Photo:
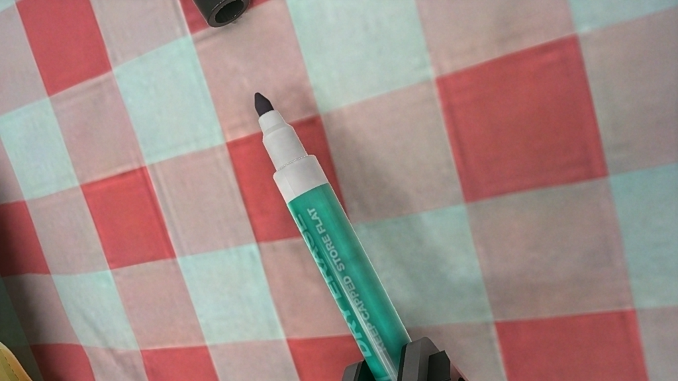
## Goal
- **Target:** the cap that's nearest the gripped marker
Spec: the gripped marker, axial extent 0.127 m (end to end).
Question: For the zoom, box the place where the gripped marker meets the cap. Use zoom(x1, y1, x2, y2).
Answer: zoom(90, 0, 350, 260)
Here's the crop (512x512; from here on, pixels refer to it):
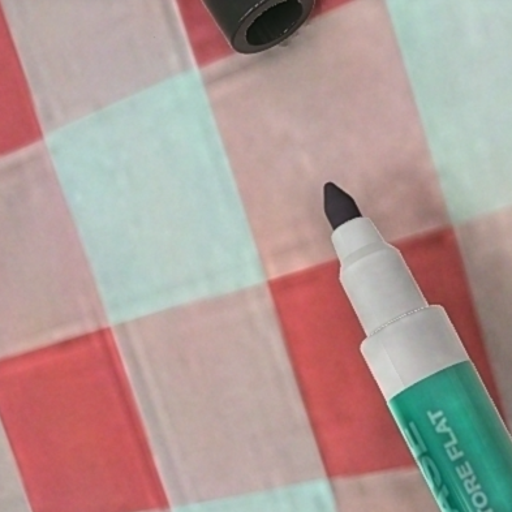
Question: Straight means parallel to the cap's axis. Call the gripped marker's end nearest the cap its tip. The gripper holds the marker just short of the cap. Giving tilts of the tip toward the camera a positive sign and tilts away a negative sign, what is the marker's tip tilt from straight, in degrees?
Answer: -5°
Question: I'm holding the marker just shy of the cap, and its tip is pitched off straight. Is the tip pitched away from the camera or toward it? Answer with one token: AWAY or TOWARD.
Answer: AWAY
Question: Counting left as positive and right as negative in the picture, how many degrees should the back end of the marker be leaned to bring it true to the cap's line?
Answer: -7°
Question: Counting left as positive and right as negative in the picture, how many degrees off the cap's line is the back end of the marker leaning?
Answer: 7°
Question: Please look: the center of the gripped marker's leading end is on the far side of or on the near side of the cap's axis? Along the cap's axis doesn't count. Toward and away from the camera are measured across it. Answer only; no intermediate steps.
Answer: Near side
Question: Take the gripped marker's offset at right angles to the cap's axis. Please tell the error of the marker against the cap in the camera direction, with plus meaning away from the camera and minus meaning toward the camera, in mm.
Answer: -5 mm
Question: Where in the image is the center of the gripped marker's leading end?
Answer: (327, 183)
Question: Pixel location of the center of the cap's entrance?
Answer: (274, 23)
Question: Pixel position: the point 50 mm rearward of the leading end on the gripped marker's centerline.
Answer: (469, 460)
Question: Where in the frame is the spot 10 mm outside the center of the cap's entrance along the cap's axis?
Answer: (307, 72)
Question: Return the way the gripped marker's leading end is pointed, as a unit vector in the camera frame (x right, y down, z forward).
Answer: [-0.46, -0.88, 0.10]
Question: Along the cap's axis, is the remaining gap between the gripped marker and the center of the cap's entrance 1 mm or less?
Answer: No
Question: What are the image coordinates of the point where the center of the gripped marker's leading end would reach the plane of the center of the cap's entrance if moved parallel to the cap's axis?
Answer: (227, 37)
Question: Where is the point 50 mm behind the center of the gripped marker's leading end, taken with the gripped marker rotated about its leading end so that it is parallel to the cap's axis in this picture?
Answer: (502, 440)
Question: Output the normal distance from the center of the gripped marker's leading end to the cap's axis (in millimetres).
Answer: 9 mm
